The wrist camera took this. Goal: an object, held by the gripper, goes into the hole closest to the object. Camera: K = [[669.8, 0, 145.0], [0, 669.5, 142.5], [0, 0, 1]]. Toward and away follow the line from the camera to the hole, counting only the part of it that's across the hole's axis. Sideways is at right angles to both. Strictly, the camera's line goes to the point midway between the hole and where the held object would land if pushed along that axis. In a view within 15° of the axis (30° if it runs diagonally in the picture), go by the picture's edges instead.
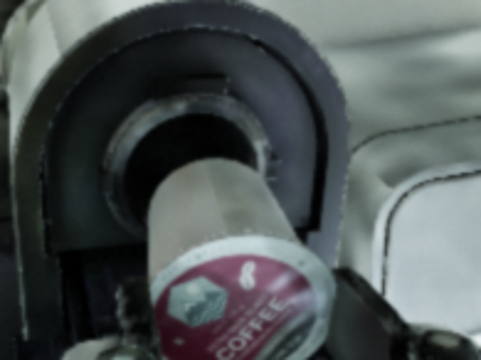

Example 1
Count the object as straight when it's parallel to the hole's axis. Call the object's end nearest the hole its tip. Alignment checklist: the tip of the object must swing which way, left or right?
left
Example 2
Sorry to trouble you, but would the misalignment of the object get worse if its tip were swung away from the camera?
No
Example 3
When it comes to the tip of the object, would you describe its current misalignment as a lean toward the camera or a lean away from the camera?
Toward
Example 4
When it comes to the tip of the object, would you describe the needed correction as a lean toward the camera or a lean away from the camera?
Away
